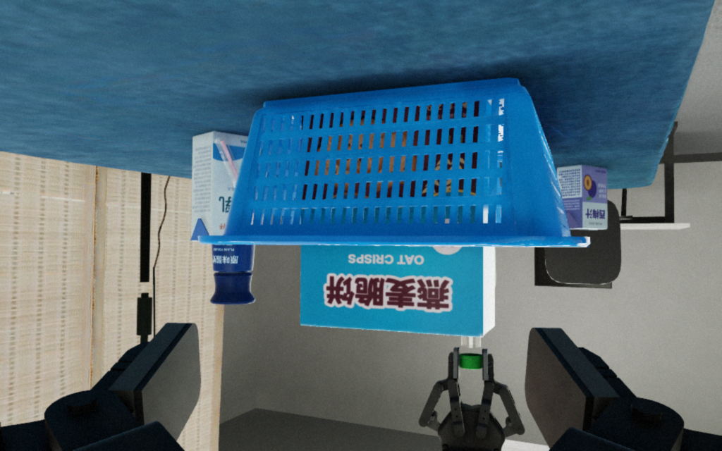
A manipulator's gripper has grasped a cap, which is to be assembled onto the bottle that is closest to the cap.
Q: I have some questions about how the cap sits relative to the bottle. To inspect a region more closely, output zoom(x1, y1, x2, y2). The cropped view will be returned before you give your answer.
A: zoom(440, 300, 540, 400)
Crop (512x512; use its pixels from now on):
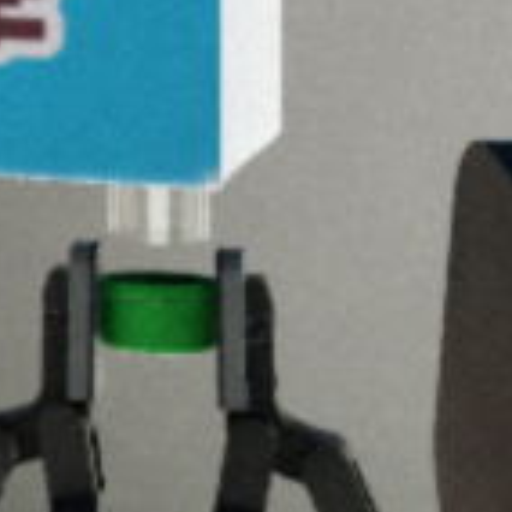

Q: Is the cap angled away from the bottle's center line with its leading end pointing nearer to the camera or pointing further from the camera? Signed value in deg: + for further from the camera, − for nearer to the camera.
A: 4

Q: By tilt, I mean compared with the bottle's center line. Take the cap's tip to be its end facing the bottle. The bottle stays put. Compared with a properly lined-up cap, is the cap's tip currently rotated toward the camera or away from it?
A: The tip is rotated 4° away from the camera.

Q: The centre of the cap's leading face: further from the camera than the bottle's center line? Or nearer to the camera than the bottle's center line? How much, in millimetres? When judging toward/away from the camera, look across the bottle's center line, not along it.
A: Unclear from this view: somewhere between 11.0 mm nearer and 10.0 mm further. A closer look or another angle would help.
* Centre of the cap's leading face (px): (158, 278)
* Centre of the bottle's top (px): (158, 235)
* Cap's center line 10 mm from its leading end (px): (158, 318)
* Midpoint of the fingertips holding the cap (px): (158, 275)
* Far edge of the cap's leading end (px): (158, 271)
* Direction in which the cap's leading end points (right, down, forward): [0.01, -0.99, 0.10]
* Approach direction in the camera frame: [0.01, -1.00, 0.03]
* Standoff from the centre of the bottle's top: 11.1 mm
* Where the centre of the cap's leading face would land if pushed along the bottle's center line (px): (158, 234)
